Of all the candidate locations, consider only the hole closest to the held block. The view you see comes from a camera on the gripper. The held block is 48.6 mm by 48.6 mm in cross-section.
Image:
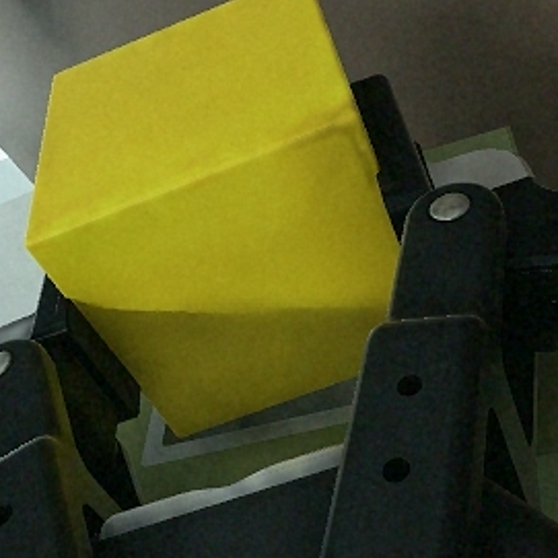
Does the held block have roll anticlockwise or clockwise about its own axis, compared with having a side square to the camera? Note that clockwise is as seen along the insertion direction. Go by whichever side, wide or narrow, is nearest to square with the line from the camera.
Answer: Clockwise
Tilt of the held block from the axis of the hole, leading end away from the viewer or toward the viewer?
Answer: Away
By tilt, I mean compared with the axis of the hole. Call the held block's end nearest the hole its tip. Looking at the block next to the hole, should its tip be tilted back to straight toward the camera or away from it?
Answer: Its tip should be tilted back toward the camera.
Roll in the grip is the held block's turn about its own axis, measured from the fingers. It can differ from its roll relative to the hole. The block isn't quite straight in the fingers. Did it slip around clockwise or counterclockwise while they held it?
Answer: It slipped around counterclockwise, 1.8 degrees.
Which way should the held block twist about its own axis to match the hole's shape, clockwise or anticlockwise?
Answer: Clockwise
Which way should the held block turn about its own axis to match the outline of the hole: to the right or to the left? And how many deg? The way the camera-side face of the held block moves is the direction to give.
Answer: 8.7° left
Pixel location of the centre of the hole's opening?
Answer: (298, 316)
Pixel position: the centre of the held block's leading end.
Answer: (291, 297)
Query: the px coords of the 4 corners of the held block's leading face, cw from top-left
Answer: (172, 259), (384, 179), (447, 347), (178, 441)
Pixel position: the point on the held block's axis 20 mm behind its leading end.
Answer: (251, 223)
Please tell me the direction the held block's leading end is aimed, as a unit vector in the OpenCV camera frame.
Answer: [0.34, 0.68, 0.65]
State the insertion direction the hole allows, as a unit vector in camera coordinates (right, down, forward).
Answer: [0.35, 0.73, 0.58]
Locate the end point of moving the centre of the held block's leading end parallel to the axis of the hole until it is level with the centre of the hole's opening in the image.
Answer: (301, 317)
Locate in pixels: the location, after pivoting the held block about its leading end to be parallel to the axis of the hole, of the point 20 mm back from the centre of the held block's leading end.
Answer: (250, 217)
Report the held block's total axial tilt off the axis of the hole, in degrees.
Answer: 4.7
